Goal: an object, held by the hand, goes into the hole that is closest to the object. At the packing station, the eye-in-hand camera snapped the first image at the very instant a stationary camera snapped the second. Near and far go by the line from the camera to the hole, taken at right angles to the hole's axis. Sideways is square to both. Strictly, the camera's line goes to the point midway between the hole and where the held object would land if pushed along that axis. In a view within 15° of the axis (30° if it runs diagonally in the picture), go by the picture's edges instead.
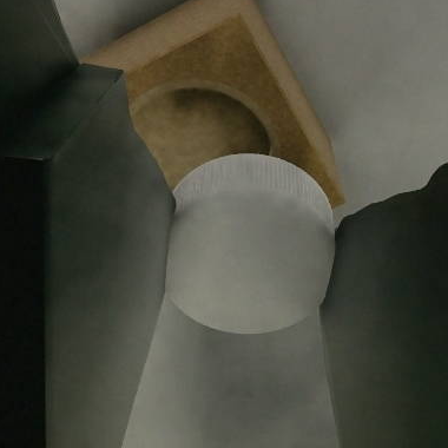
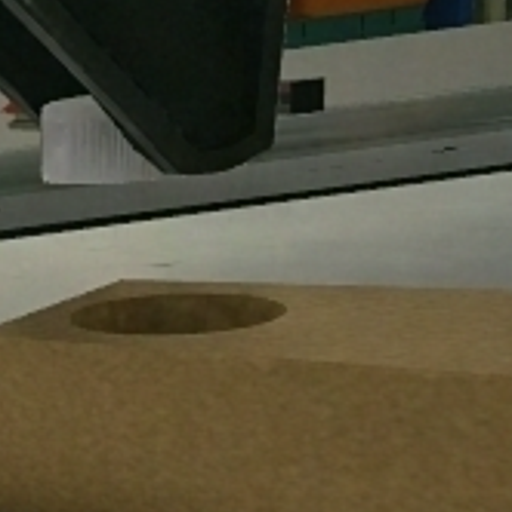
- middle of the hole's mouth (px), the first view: (196, 157)
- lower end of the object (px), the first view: (248, 227)
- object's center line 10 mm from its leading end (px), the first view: (247, 264)
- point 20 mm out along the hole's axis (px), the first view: (188, 217)
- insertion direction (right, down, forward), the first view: [-0.02, -0.50, 0.87]
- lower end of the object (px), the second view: (141, 170)
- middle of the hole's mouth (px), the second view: (173, 312)
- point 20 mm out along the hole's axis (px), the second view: (171, 173)
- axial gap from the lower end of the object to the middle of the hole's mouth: 20.1 mm
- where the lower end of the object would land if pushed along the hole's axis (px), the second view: (144, 301)
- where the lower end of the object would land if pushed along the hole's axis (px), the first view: (248, 166)
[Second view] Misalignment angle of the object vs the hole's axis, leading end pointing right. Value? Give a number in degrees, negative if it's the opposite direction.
-0.3
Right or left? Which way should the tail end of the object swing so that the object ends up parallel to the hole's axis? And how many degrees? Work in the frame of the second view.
left, 0.3°
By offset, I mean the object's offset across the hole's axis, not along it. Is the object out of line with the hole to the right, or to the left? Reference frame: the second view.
left
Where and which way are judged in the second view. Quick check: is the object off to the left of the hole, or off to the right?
It's off to the left.
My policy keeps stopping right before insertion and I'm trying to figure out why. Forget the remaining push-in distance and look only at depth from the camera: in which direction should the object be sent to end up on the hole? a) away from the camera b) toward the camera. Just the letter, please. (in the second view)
b
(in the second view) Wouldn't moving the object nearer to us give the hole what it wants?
Yes
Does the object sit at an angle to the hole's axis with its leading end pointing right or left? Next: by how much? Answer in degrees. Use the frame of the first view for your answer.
right, 1.1°
